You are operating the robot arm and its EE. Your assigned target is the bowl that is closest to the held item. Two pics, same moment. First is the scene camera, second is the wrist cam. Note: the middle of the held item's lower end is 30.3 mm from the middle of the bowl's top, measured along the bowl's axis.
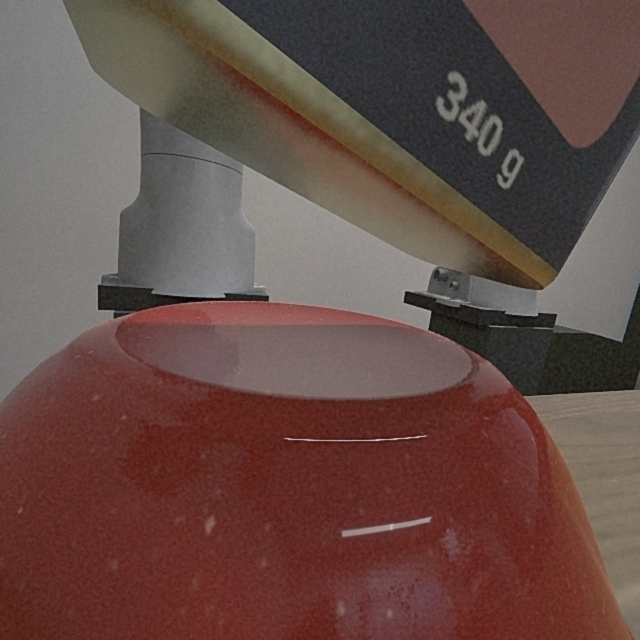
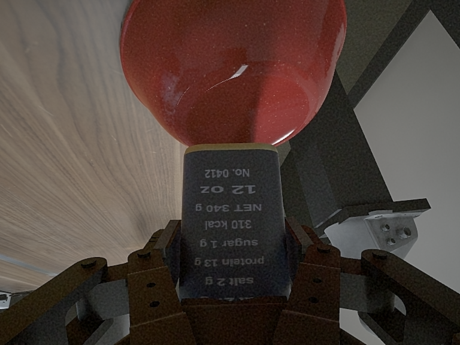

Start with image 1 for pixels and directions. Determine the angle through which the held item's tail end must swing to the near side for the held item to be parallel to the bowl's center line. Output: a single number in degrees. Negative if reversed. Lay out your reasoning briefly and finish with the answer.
If it were straight, the held item would be seen about 99° from end-on
It's seen about 101° from end-on
Its tail end leans 101 - 99 = 2° to the far side, so its leading end points to the near side
Answer: 2
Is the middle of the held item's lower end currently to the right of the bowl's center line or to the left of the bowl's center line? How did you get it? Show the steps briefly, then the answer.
Leading end at [349, 203], bowl at [302, 329]
Gap along the axis ≈ 30.3 mm
Pushed straight on, it lands at [331, 347]
Its miss has a component of 30.3 px right
Scale that way ≈ 4.19 px/mm
Offset = 30.3 / 4.19 = 7.2 mm
Answer: Right
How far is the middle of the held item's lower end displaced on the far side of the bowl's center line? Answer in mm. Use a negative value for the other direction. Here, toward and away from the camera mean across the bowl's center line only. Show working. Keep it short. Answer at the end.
Image 1: leading end at [349, 203], bowl at [302, 329]
Image 2: leading end at [230, 164], bowl at [246, 122]
Let g be the gap along the axis, d the offset away from image 1's camera, and s the offset to the right in image 1
s ≈ 7.2 mm
In image 1 it looks 26.3 mm out along the axis: 0.97 g + 0.22 d - 0.01 s = 26.3
In image 2 it looks -15.3 mm across the axis (right is positive): 0.78 d - 0.63 s = -15.3
Solving: g = 30.3 mm, d = -13.8 mm
Answer: -13.8
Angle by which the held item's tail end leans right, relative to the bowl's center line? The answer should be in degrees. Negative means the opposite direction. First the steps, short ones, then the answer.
Leading end at [349, 203]
30 mm back along its center line: [414, 48]
If it were straight, that would be at [370, 33]
The difference has a component of 46.6 px right
At about 5.38 px/mm, that's 46.6 / 5.38 = 8.7 mm
Its tail end leans asin(8.7 / 30) = 17° that way, so its leading end points left
Answer: 17
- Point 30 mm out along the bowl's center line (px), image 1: [315, 209]
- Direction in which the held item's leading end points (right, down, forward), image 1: [-0.39, 0.91, 0.16]
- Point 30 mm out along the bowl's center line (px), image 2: [255, 161]
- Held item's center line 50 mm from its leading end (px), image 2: [232, 247]
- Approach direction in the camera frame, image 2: [-0.15, -0.88, 0.45]
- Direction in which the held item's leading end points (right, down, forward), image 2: [-0.02, -0.98, 0.20]
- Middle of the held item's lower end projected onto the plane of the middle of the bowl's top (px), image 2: [223, 125]
